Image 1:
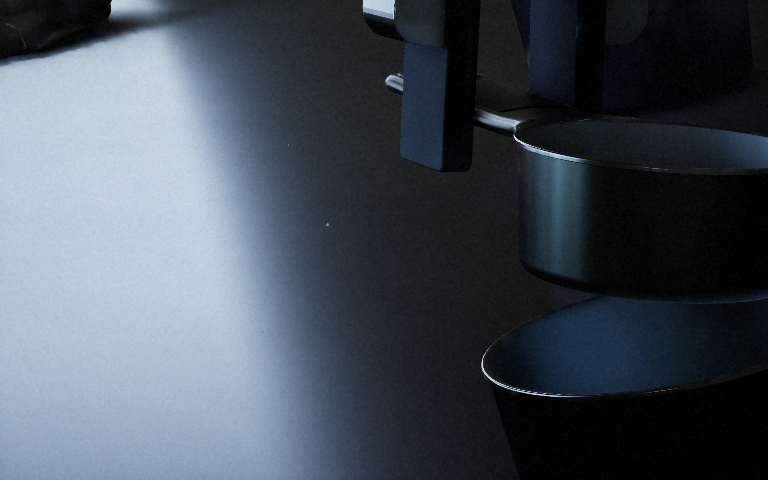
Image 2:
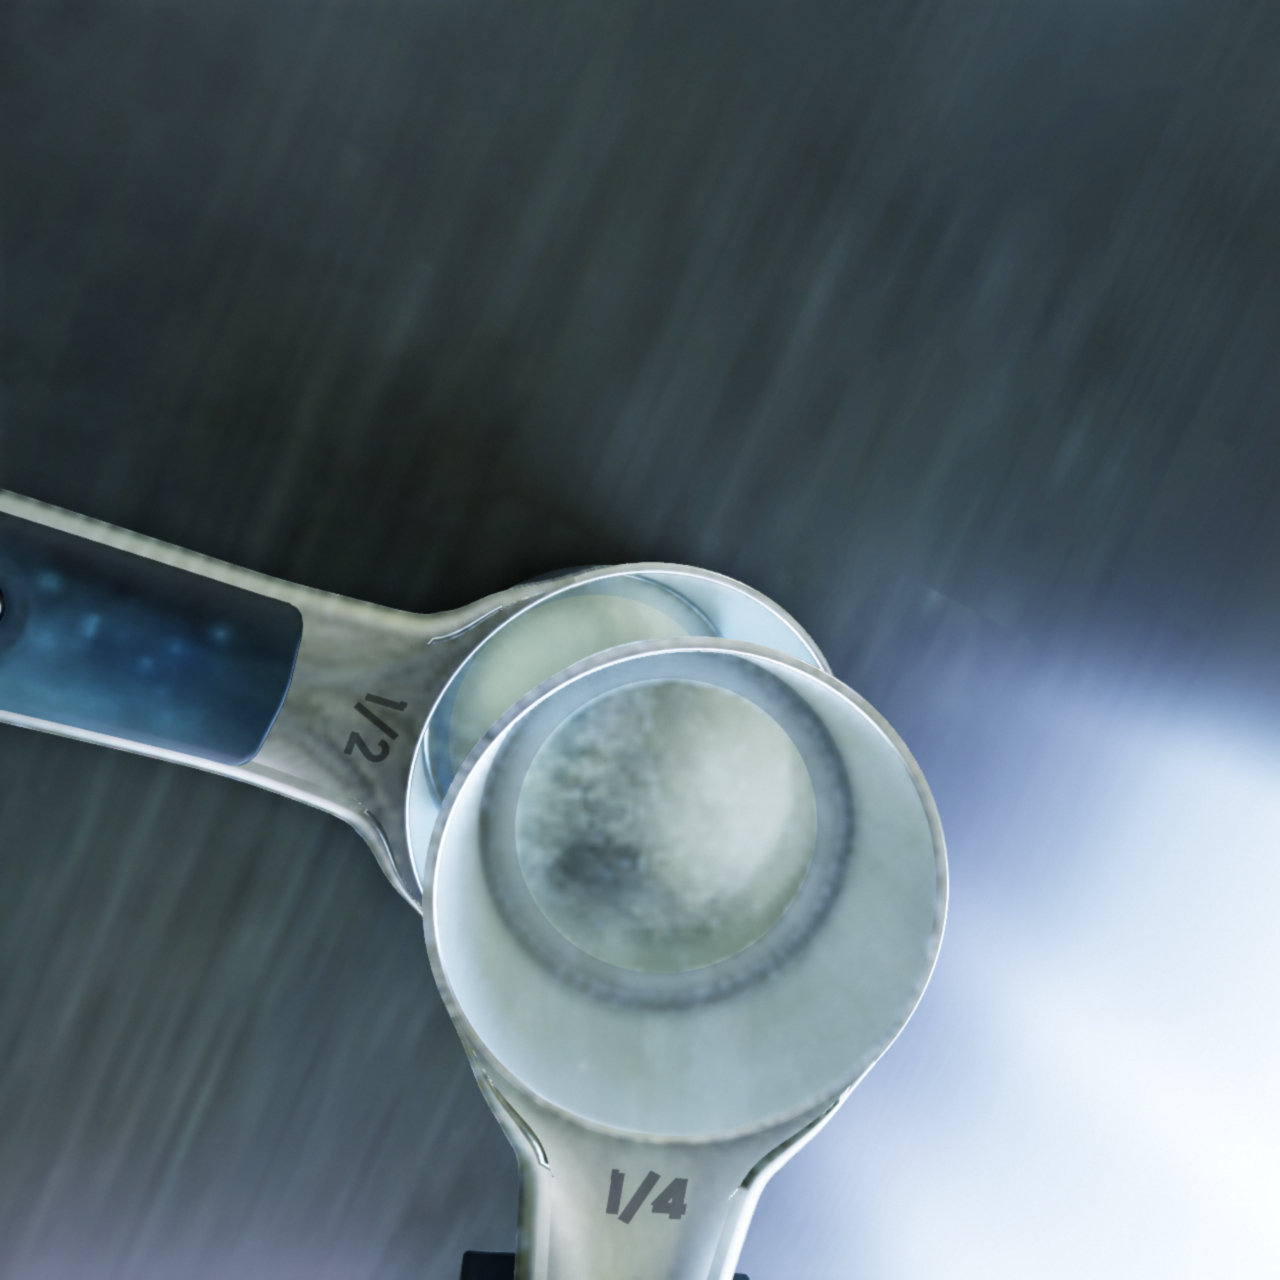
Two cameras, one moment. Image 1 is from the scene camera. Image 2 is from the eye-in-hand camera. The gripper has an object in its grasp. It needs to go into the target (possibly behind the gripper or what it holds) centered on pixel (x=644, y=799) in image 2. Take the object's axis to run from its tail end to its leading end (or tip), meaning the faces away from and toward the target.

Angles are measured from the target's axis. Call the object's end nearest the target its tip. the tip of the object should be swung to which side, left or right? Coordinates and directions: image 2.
left
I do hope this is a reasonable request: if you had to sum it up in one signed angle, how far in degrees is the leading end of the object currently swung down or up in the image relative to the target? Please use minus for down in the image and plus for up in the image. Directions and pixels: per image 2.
-6°
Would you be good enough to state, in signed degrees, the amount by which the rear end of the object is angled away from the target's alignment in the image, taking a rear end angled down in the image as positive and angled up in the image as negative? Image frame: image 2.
-6°
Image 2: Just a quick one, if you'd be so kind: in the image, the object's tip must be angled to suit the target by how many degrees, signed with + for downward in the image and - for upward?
-6°
